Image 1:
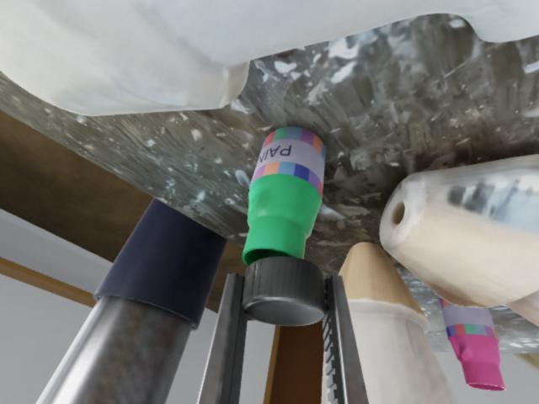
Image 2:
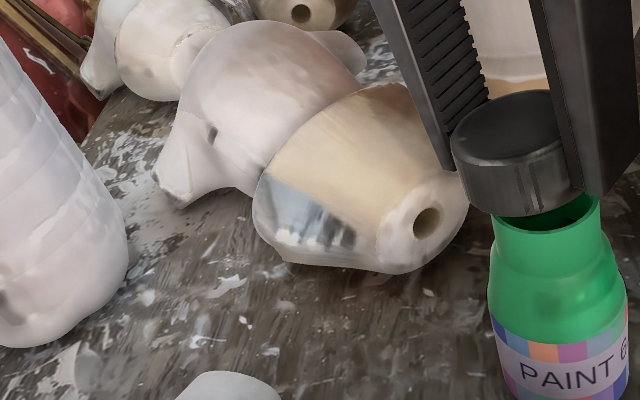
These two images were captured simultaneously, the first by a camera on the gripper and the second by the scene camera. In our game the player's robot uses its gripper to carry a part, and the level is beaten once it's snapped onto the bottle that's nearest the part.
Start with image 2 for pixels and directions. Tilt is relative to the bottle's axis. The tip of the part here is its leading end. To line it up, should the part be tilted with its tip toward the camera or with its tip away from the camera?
Tilt it 3° with its tip away from the camera.
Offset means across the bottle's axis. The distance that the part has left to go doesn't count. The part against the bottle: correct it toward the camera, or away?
toward the camera
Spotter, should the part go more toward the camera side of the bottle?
Yes
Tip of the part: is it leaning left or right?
Right.
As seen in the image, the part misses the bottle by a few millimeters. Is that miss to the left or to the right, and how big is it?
To the left, 3 mm
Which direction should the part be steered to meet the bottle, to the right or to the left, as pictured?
It should be steered to the right.
